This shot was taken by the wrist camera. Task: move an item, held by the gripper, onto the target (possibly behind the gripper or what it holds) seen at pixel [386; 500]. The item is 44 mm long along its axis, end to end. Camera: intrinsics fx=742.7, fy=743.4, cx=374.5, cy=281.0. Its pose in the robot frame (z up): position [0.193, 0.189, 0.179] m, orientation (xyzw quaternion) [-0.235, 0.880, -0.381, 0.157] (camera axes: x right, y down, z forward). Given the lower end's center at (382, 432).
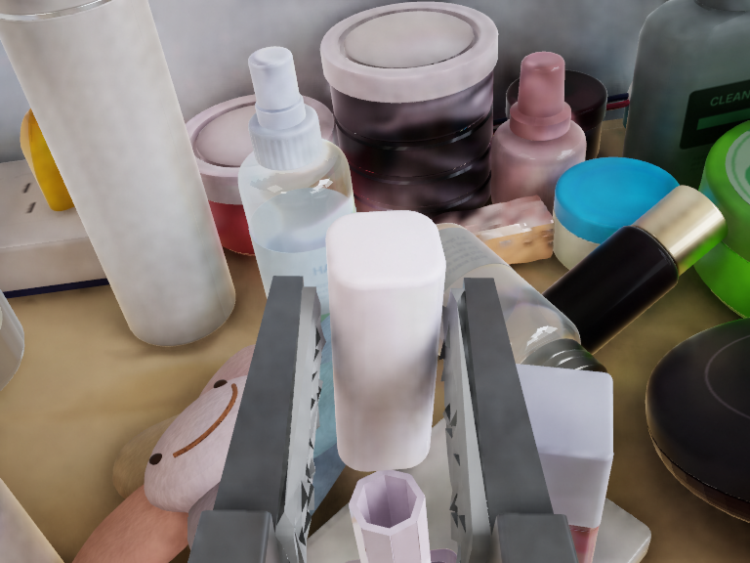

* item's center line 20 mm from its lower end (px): (383, 357)
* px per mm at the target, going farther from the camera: 4.7
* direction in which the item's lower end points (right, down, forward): [0.00, 0.74, 0.68]
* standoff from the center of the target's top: 15 mm
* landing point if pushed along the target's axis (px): (389, 481)

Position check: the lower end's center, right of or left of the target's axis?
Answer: right

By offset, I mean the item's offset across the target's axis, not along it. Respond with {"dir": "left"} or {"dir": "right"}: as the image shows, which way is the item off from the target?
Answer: {"dir": "right"}

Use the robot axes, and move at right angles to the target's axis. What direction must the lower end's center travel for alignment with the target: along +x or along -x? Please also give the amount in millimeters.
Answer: 2 mm -x

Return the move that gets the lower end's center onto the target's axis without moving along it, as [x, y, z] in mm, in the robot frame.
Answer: [-1.8, 3.8, 0.0]

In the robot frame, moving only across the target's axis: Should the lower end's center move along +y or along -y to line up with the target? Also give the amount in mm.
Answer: 4 mm +y

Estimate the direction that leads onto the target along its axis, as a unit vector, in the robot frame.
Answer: [0.00, 0.00, -1.00]

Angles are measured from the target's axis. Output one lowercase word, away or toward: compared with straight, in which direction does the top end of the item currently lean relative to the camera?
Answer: toward

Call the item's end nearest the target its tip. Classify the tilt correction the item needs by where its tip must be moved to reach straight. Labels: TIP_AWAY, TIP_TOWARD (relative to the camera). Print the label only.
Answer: TIP_TOWARD

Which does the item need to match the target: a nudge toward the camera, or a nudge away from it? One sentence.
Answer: It needs a nudge toward the camera.

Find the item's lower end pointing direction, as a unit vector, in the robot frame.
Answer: [0.09, 0.04, -0.99]

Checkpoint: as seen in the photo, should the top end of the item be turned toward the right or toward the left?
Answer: left
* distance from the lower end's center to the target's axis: 4 mm
